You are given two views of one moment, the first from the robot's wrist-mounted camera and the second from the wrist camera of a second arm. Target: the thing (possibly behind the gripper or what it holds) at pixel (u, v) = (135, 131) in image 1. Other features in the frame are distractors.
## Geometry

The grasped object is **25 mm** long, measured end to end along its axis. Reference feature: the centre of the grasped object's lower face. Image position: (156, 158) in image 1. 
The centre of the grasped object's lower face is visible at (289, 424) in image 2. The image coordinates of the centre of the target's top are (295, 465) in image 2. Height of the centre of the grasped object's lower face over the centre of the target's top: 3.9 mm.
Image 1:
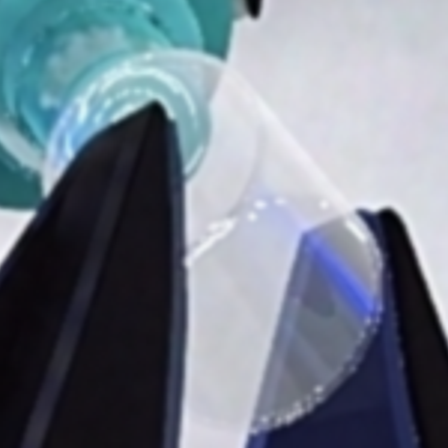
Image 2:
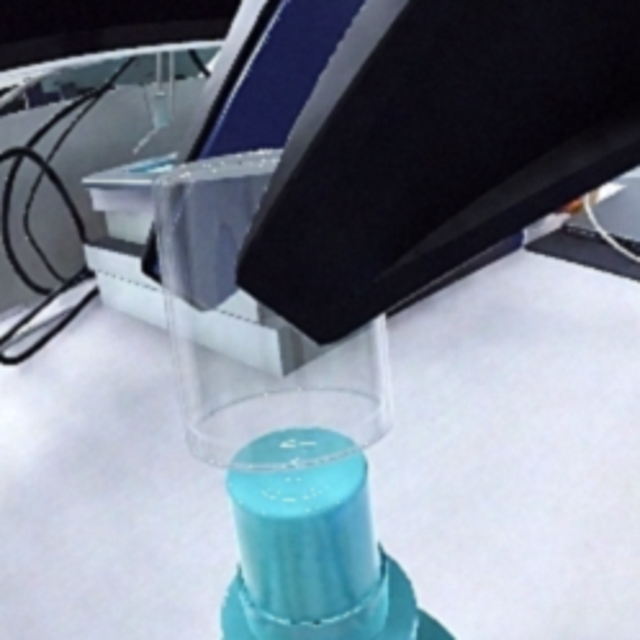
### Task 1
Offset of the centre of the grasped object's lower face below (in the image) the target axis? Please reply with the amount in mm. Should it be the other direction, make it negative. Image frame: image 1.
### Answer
+1.3

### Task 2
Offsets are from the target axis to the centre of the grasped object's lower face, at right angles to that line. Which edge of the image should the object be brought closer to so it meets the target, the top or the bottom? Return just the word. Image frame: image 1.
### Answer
top

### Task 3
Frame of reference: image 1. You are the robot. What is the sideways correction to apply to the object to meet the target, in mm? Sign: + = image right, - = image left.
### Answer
-1.0 mm

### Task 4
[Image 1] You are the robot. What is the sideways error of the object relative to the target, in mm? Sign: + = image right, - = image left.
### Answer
+1.0 mm

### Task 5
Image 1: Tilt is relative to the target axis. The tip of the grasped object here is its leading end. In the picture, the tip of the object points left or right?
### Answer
left

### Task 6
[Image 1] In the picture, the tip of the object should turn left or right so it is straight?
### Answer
right

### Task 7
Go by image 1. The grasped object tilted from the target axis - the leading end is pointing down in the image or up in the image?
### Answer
up
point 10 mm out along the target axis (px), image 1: (160, 165)
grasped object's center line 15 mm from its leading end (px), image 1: (219, 246)
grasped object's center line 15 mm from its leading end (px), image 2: (270, 271)
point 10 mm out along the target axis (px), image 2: (284, 378)
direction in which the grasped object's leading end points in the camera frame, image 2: [0.07, 0.91, 0.40]
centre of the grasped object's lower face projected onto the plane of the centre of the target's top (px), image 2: (293, 455)
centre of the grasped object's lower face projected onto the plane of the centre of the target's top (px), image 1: (146, 145)

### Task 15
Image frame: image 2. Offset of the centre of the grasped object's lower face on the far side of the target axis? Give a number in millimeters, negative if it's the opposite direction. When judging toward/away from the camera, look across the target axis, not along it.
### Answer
+1.7

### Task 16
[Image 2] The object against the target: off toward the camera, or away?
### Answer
away
